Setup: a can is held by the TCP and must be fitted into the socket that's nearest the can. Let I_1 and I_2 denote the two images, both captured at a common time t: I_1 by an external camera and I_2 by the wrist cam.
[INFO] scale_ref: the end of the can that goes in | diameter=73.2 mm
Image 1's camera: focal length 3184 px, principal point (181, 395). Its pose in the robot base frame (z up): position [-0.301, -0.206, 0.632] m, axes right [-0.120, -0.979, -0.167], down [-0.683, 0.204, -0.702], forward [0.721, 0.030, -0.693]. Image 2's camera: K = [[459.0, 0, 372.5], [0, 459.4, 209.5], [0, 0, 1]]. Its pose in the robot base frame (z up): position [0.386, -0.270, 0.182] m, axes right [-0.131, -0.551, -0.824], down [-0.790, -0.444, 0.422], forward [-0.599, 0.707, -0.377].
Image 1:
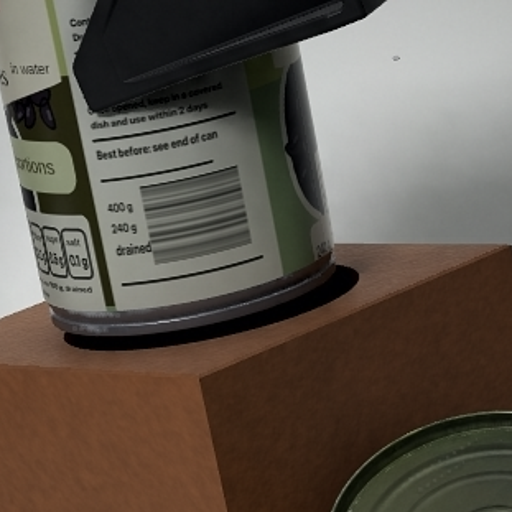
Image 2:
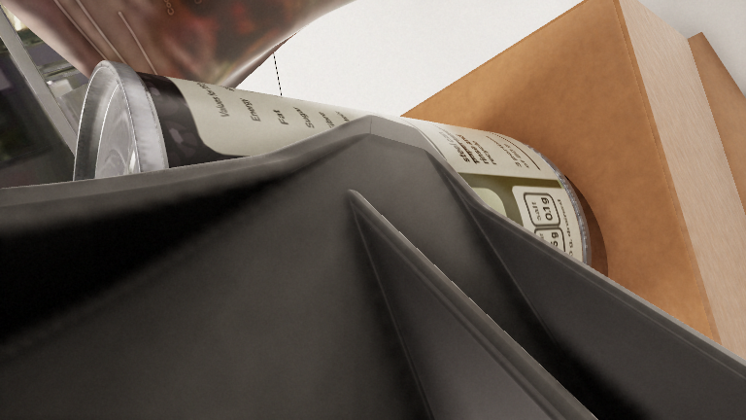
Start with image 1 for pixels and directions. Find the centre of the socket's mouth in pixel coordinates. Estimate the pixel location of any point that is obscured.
(211, 305)
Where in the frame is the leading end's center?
(193, 292)
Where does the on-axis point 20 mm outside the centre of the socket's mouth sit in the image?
(194, 227)
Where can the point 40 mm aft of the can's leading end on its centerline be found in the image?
(163, 135)
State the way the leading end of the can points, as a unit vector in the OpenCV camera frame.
[0.19, 0.95, 0.27]
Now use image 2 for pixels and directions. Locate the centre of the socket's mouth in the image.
(490, 265)
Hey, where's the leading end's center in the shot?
(480, 248)
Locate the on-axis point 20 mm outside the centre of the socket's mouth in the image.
(448, 267)
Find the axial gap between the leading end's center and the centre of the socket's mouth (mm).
3 mm
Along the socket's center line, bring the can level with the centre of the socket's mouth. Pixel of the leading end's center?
(486, 248)
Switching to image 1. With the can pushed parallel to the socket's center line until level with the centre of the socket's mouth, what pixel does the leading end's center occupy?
(196, 305)
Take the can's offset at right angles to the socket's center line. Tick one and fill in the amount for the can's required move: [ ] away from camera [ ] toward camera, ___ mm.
Toward camera, 4 mm
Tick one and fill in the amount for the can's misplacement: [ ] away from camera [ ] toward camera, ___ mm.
Away from camera, 4 mm
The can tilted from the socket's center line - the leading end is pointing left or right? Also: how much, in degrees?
Left, 1°
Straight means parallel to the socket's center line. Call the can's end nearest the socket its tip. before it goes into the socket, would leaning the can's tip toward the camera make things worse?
no
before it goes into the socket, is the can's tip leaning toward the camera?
no
